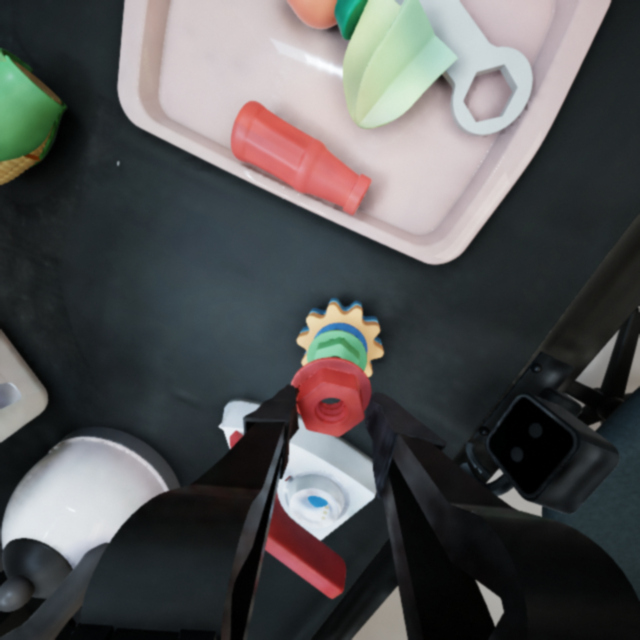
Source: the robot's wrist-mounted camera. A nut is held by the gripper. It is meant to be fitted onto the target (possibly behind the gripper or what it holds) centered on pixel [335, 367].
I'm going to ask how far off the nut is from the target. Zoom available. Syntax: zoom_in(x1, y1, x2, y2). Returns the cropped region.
zoom_in(260, 310, 400, 450)
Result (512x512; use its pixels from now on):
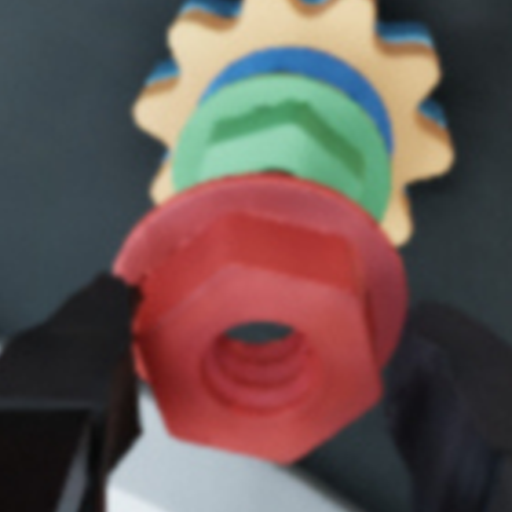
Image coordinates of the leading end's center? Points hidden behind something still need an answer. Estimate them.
x=257, y=297
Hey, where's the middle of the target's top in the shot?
x=275, y=209
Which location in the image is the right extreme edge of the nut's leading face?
x=402, y=313
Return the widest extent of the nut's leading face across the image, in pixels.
294 px
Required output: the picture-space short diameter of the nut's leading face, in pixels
240 px
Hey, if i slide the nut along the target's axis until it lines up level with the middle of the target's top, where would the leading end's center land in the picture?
x=277, y=185
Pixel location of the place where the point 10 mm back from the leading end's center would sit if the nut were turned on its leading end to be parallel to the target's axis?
x=249, y=344
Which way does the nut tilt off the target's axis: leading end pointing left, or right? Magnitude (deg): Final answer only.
Left, 7.7°
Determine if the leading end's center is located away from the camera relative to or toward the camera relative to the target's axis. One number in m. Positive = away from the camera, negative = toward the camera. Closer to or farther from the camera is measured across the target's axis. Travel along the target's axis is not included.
-0.004
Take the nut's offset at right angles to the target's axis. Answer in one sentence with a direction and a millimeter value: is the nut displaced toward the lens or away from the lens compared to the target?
It is displaced 4 mm toward the lens.
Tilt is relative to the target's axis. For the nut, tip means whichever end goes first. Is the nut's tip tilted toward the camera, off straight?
Yes.
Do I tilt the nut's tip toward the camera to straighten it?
No.
